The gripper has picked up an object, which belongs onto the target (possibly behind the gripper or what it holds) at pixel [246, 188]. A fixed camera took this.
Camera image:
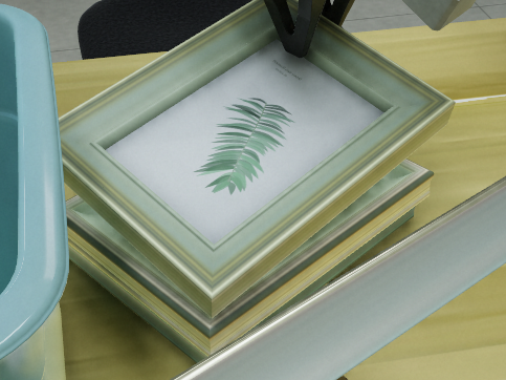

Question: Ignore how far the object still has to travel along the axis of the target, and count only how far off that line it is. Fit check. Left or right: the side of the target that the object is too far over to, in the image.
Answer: Right
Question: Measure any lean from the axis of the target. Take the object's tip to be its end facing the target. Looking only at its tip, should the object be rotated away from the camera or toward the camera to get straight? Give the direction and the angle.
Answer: Toward the camera, 13°
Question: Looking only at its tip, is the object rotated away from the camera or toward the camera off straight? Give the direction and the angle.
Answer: Away from the camera, 13°
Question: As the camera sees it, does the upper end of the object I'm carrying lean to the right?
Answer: Yes
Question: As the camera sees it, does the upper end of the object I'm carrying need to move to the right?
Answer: No
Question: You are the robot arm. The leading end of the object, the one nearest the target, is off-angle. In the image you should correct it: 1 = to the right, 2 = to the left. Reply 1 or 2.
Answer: 1
